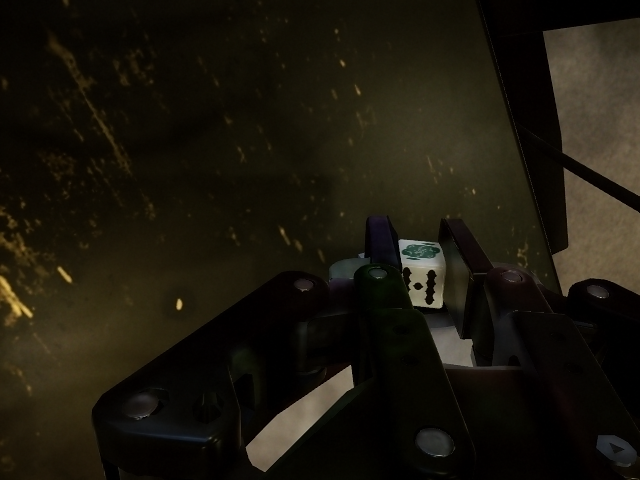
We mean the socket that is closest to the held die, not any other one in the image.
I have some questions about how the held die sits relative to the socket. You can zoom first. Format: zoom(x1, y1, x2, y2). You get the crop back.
zoom(340, 230, 460, 350)
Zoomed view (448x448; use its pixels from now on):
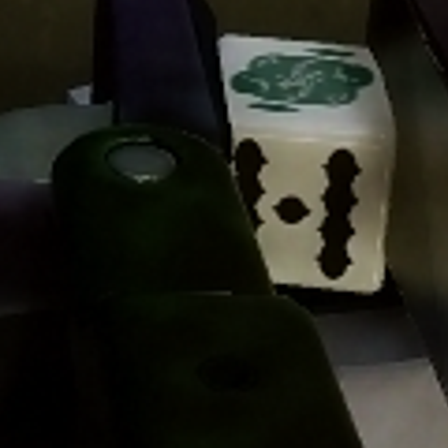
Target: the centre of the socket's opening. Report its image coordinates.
[286, 266]
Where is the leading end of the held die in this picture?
[290, 238]
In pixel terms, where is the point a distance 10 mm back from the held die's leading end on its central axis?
[299, 140]
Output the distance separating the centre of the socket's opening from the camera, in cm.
18.3 cm
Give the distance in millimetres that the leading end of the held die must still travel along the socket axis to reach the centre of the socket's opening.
5 mm
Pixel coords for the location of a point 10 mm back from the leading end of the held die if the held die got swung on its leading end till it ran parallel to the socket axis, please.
[297, 132]
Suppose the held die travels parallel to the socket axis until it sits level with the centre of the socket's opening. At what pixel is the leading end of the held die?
[287, 286]
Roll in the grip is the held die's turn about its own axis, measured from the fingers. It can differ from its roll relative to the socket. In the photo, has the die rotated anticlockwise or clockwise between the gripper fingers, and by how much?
It has rotated 11° clockwise between the fingers.
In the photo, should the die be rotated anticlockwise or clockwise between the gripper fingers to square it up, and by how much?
It should be rotated 11° anticlockwise between the fingers.
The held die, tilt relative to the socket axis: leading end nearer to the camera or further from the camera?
Further
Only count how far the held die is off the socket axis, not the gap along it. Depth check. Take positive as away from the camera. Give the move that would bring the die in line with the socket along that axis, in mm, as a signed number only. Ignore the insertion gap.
+5
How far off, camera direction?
5 mm too close to the camera.
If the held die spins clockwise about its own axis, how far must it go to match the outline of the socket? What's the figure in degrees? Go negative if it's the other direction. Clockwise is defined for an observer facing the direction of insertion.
-26
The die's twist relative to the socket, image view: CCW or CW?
CW
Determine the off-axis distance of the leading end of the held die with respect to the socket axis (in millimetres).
5
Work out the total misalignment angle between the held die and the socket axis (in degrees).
10
